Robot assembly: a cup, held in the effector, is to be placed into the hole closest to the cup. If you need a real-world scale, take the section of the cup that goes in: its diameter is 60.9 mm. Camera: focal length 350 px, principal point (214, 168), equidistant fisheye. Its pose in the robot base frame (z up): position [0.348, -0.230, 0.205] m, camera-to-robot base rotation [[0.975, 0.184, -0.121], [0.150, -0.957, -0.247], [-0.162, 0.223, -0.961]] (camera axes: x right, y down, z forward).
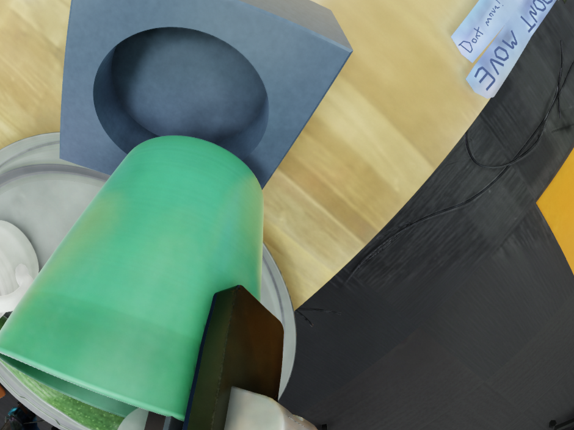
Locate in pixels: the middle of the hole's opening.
(177, 111)

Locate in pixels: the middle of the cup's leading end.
(191, 191)

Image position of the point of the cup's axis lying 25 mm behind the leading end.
(172, 242)

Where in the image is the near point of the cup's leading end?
(207, 138)

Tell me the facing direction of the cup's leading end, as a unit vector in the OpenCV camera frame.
[0.21, -0.67, 0.71]

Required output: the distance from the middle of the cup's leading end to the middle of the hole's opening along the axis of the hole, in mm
6.4

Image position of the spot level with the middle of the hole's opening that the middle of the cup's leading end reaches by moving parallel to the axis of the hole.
(193, 179)

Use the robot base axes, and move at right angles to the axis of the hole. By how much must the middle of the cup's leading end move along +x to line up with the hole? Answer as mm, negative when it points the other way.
-5.6

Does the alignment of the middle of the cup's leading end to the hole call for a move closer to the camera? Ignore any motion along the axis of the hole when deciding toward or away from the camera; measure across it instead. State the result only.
Yes

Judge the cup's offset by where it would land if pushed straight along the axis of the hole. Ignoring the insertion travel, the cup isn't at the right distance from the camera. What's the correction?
Bring it closer to the camera.

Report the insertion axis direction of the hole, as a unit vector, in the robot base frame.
[-0.11, 0.51, -0.85]

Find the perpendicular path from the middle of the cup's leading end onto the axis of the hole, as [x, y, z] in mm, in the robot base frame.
[-5.6, 28.1, 17.4]

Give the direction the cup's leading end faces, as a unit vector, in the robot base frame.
[0.00, 0.49, -0.87]
